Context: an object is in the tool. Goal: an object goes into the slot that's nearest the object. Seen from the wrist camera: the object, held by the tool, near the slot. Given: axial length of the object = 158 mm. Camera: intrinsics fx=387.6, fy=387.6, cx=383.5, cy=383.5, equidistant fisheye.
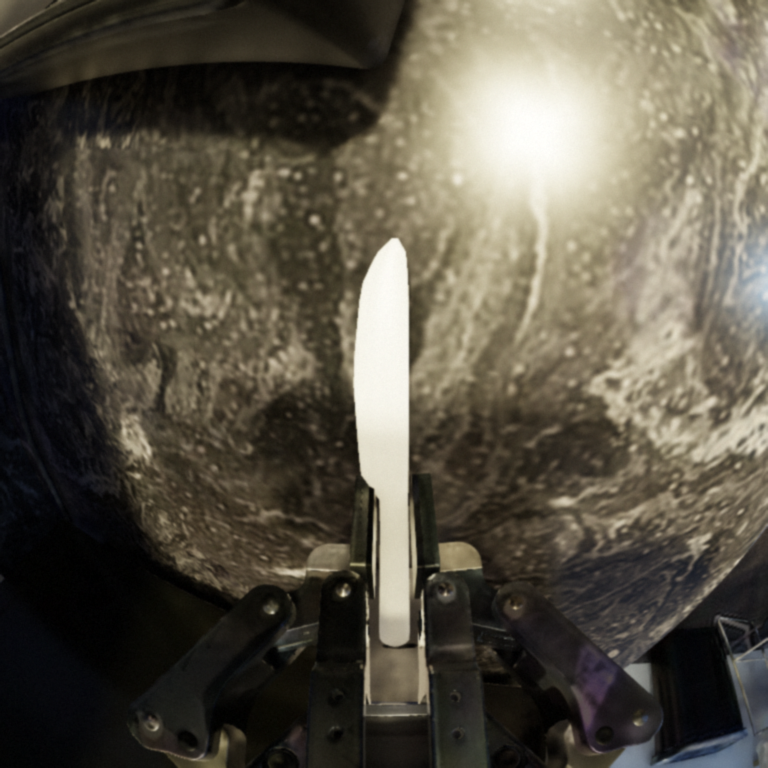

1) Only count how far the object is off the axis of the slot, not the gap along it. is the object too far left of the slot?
yes
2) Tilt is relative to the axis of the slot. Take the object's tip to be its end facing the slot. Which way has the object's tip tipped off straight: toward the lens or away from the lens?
Toward the lens, by 10°.
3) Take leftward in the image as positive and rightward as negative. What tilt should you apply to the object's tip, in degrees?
-5°
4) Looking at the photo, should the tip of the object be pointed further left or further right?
It should be pointed further right.
